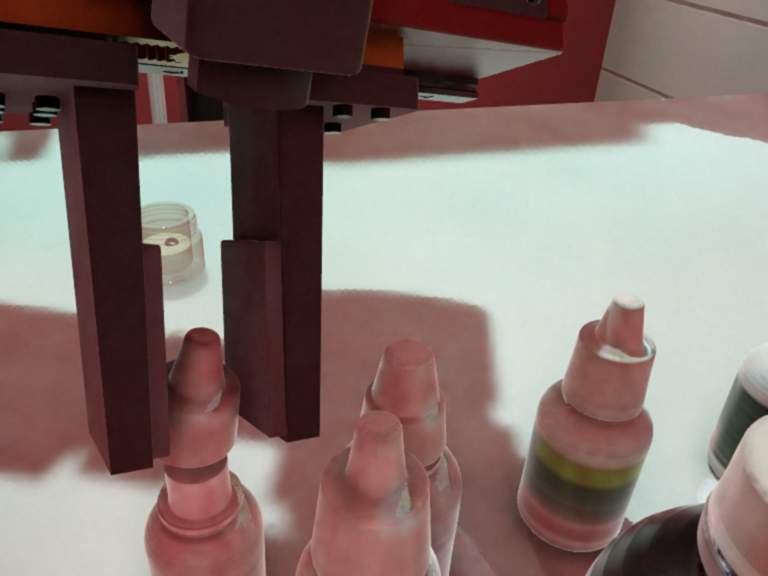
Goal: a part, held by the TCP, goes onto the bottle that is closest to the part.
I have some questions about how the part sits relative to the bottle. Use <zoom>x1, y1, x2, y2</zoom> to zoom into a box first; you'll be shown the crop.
<zoom>30, 270, 310, 550</zoom>
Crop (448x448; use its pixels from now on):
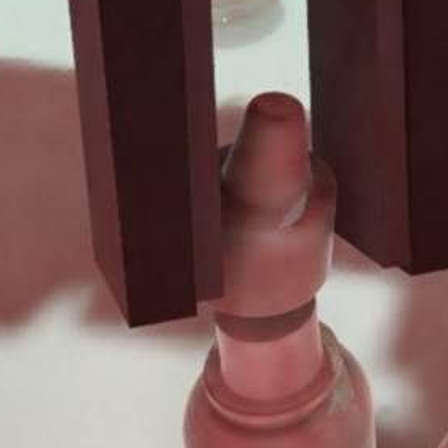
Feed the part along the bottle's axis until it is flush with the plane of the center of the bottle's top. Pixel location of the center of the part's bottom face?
(259, 294)
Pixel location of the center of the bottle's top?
(265, 304)
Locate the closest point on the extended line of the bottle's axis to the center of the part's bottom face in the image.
(261, 273)
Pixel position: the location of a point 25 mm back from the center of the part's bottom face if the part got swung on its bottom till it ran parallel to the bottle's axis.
(234, 105)
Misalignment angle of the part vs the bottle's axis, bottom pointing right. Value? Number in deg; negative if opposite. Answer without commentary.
-11
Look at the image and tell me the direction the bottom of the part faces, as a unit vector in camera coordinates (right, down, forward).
[-0.24, 0.83, 0.51]
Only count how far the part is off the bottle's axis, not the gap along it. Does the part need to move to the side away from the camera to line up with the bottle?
No
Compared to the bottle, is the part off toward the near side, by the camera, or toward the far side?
Toward the far side, 2 mm.
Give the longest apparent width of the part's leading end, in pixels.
153 px
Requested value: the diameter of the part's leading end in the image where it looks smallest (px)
108 px
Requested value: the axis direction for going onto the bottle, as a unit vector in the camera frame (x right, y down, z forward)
[-0.05, 0.85, 0.52]
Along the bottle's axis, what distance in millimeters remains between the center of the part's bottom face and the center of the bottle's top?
6 mm
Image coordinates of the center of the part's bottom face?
(255, 263)
